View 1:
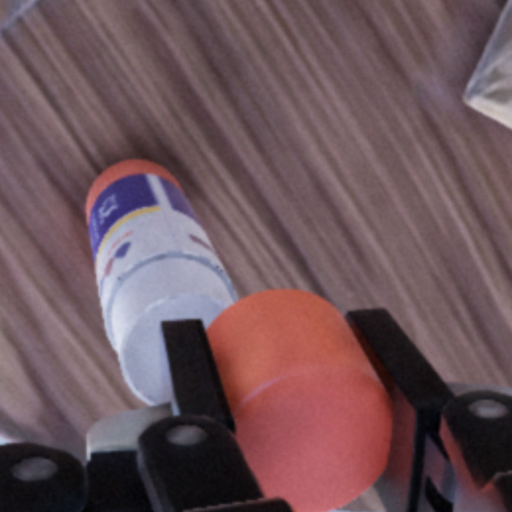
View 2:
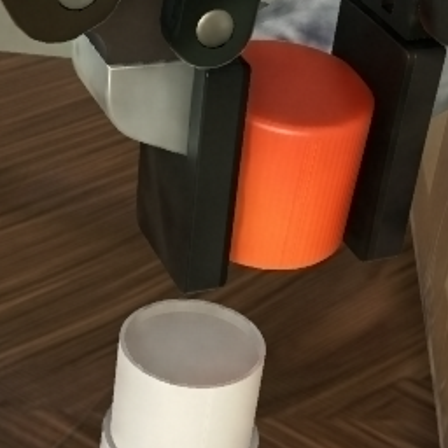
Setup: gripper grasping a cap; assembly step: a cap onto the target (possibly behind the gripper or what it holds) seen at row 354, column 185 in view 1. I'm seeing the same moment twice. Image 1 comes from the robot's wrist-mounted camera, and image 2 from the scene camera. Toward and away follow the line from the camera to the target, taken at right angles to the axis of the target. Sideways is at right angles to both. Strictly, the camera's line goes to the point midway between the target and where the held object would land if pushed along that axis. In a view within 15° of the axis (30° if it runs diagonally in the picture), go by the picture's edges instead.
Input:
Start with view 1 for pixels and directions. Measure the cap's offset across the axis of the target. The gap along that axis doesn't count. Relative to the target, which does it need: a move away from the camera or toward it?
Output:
away
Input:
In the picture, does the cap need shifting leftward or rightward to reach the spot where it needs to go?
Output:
It needs shifting leftward.
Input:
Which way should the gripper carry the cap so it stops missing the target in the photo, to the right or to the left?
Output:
It should carry it to the left.
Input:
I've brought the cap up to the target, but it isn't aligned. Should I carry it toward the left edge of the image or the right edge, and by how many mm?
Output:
The left edge, 13.4 mm
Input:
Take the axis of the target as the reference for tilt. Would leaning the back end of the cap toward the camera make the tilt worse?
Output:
No
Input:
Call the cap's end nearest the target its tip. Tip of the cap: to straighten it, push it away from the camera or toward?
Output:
Away
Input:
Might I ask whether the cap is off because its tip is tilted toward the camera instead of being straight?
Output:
Yes
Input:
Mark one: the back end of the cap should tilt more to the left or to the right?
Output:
right
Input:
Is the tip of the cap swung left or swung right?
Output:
It's swung right.
